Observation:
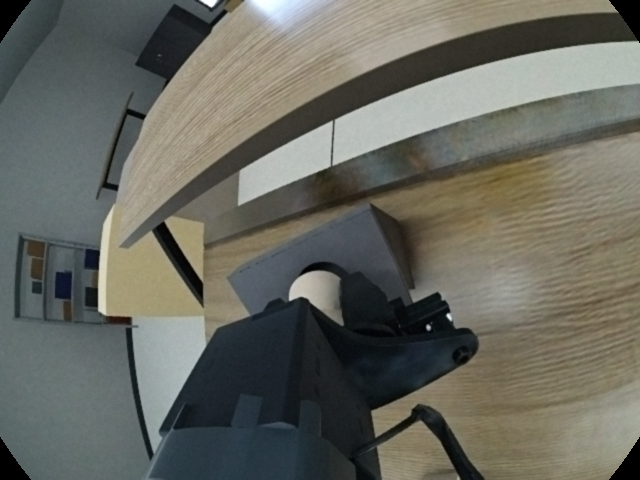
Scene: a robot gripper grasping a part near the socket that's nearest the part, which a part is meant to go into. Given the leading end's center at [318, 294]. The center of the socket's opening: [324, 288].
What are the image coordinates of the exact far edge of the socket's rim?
[317, 311]

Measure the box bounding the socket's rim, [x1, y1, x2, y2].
[296, 261, 352, 311]

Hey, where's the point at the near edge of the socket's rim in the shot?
[332, 262]

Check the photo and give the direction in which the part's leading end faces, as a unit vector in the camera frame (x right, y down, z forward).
[-0.05, -0.39, 0.92]

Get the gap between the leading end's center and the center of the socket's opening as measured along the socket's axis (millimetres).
11.6 mm

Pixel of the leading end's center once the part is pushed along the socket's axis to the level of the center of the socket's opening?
[321, 285]

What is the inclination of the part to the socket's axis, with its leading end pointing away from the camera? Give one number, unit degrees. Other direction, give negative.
-4

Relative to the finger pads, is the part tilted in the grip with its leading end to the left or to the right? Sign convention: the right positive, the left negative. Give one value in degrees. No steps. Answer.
0

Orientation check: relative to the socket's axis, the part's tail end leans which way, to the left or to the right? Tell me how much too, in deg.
Right, 12°

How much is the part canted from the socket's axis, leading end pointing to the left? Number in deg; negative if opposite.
+12
